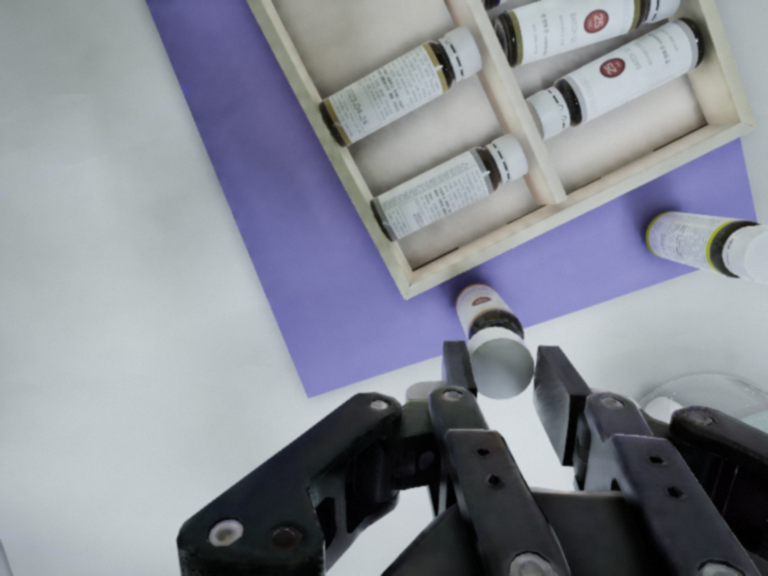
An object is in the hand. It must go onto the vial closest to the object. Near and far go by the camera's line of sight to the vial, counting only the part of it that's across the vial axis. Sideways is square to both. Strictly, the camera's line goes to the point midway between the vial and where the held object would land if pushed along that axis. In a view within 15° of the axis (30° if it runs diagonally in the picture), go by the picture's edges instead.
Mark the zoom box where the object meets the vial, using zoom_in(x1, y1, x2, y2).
zoom_in(420, 240, 570, 390)
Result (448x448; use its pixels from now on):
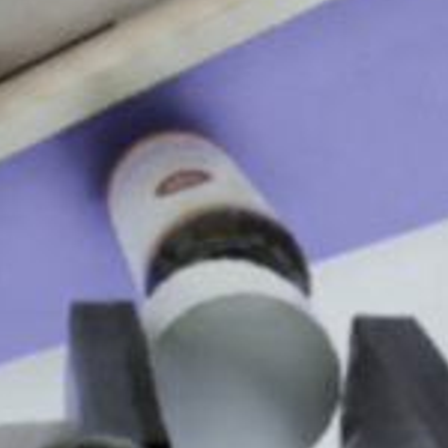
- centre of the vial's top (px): [240, 309]
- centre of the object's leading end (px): [223, 344]
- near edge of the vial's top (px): [210, 253]
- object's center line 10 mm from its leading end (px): [236, 375]
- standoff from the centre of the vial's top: 35.0 mm
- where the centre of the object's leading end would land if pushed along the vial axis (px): [178, 258]
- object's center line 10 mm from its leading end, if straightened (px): [239, 375]
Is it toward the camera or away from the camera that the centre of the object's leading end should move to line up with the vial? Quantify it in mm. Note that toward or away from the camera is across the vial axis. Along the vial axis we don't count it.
away, 10.8 mm
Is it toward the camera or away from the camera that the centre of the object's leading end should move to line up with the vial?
away
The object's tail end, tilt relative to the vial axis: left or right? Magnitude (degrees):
left, 1°
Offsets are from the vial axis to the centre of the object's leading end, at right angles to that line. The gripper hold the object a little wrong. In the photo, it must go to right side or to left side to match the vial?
Right side
